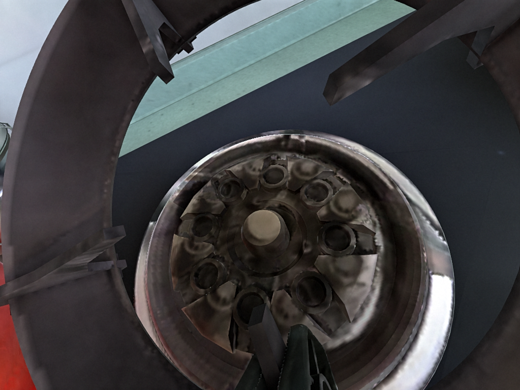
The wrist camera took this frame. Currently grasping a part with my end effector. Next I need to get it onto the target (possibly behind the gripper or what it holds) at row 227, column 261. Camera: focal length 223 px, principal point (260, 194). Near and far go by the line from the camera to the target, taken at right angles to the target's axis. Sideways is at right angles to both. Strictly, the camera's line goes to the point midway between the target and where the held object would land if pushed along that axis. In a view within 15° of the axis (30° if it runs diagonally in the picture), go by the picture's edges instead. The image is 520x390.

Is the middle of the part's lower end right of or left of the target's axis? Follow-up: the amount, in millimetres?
right, 6.1 mm

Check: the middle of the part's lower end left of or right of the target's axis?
right

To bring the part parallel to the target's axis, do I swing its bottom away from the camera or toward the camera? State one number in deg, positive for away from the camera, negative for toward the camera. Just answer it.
-18

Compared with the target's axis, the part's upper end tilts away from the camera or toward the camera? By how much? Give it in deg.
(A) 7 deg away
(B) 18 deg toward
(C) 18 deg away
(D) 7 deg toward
B

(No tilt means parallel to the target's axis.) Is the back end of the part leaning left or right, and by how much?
Left, 20°

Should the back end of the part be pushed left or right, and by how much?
Right, 20°

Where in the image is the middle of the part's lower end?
(255, 190)

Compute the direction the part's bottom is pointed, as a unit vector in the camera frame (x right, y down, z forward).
[0.38, 0.10, 0.92]

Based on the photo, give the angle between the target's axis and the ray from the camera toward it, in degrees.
26 deg

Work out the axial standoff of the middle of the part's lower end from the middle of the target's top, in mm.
40.5 mm

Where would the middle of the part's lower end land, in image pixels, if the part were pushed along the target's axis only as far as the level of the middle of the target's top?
(268, 221)

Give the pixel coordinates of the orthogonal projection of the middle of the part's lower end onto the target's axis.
(245, 196)
